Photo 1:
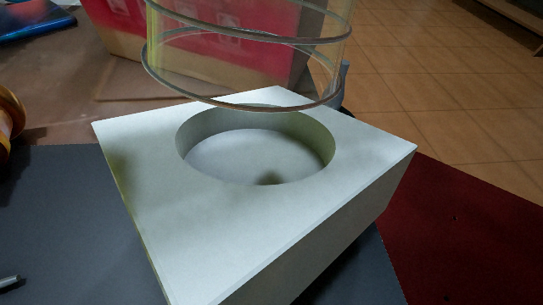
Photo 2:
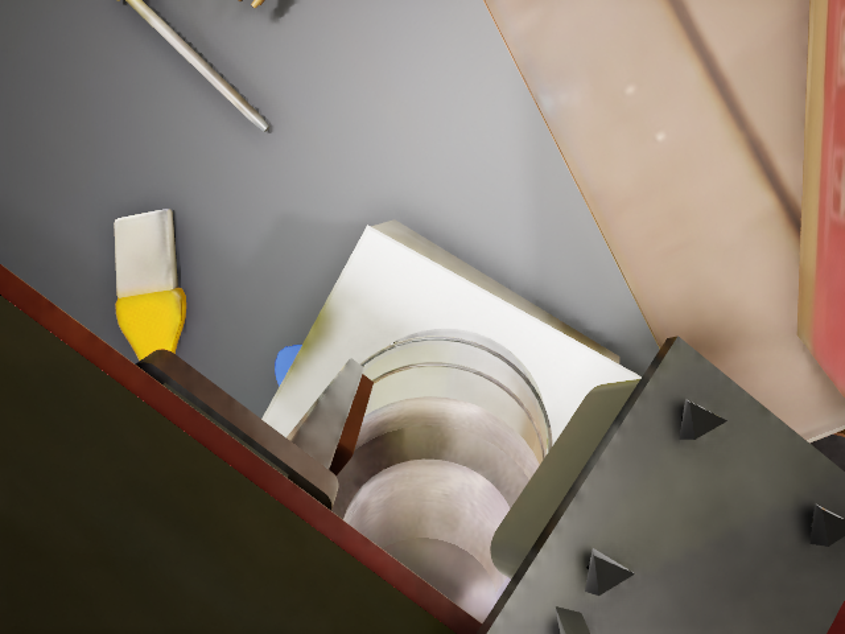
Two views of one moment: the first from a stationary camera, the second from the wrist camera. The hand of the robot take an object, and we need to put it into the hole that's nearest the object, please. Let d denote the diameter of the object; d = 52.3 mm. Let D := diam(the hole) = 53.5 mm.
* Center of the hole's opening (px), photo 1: [257, 132]
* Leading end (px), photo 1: [248, 62]
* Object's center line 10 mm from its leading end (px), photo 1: [252, 22]
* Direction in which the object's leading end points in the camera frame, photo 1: [-0.16, 0.73, 0.67]
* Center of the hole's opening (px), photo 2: [444, 432]
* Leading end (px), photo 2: [437, 445]
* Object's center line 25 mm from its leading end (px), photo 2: [433, 491]
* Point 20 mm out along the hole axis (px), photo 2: [452, 450]
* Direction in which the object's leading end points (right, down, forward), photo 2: [0.05, -0.22, 0.97]
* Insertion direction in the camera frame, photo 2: [-0.06, -0.09, 0.99]
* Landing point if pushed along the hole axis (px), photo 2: [429, 424]
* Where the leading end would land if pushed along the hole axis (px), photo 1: [247, 136]
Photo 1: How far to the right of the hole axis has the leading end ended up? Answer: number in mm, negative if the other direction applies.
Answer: -3.5
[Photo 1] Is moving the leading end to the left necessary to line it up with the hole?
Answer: No
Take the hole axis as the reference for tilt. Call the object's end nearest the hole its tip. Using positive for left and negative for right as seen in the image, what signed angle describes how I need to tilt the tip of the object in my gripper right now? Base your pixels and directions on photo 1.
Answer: -4.7°
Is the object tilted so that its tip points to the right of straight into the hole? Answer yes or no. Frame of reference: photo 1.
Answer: no
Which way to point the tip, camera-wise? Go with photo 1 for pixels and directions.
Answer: Toward the camera.
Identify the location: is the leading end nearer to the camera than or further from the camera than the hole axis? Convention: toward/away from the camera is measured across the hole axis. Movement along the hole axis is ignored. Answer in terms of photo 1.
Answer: Nearer
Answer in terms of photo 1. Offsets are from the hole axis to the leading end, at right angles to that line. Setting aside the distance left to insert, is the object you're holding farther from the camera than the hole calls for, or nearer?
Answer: Nearer
